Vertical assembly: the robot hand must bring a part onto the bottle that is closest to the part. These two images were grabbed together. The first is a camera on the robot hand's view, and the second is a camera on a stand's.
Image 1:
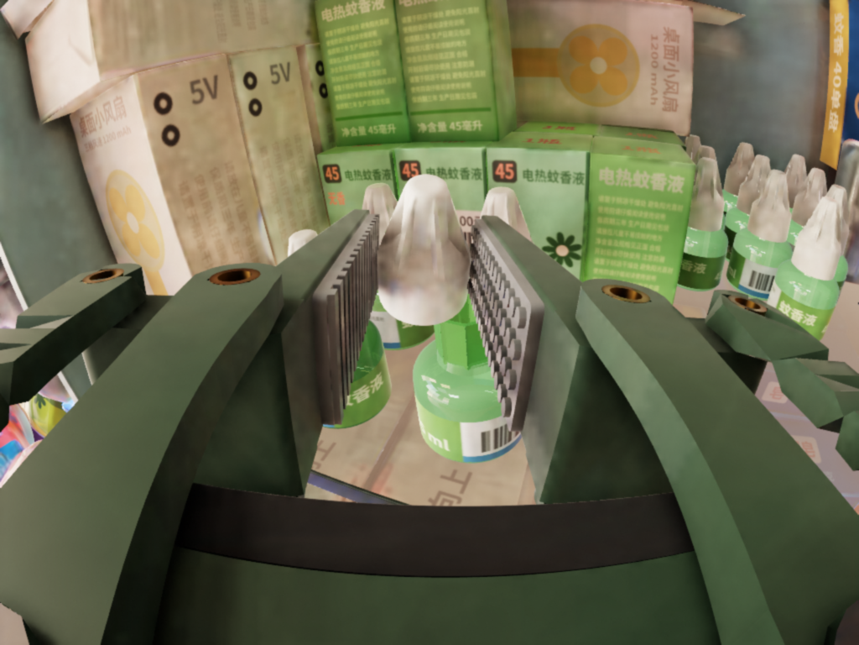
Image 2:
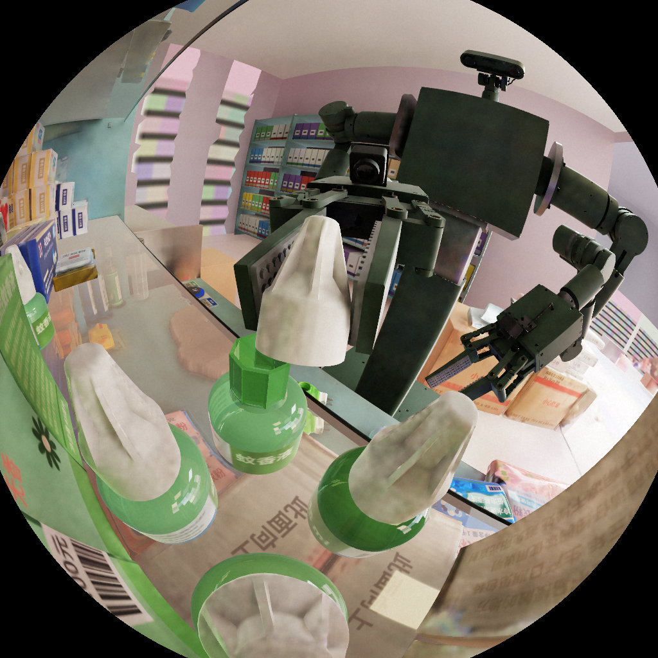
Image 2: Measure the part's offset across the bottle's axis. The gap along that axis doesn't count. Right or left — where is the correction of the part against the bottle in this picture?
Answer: Left
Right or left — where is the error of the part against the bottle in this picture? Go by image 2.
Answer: Right
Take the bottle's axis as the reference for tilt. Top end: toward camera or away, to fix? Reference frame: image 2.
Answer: toward
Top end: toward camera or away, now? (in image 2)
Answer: away
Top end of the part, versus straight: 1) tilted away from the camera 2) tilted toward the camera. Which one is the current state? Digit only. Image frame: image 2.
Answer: 1
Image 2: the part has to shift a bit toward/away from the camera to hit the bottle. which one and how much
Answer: away, 4.9 mm
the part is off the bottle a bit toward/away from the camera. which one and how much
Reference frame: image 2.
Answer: toward, 4.9 mm
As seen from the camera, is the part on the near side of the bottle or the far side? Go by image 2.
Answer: near
